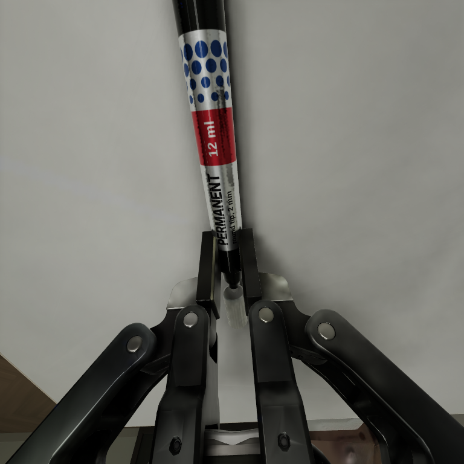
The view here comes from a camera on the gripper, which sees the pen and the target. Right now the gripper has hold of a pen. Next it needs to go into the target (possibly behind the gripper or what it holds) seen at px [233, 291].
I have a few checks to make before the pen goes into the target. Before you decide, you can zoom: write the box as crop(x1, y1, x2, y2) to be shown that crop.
crop(180, 230, 280, 330)
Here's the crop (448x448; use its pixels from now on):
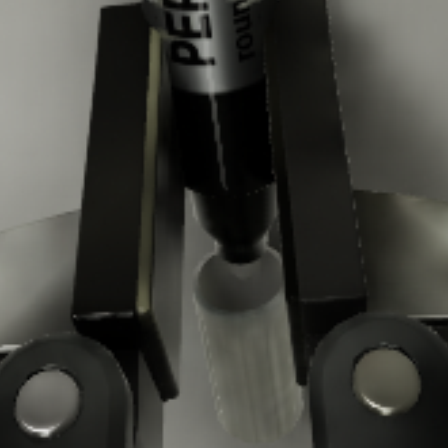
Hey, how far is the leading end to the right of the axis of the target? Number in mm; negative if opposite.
1
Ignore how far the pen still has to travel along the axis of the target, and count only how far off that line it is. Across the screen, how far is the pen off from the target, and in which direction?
1 mm to the right
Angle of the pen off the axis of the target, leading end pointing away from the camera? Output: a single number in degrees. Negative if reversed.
0.0
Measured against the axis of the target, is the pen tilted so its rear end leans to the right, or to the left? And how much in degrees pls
Right, 0.8 degrees
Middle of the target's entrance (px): (240, 277)
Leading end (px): (246, 277)
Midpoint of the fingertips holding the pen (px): (219, 52)
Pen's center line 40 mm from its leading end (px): (214, 27)
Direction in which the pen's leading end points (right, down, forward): [0.10, 0.85, 0.52]
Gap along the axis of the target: 0 mm
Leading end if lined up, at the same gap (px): (240, 276)
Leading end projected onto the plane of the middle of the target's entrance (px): (246, 278)
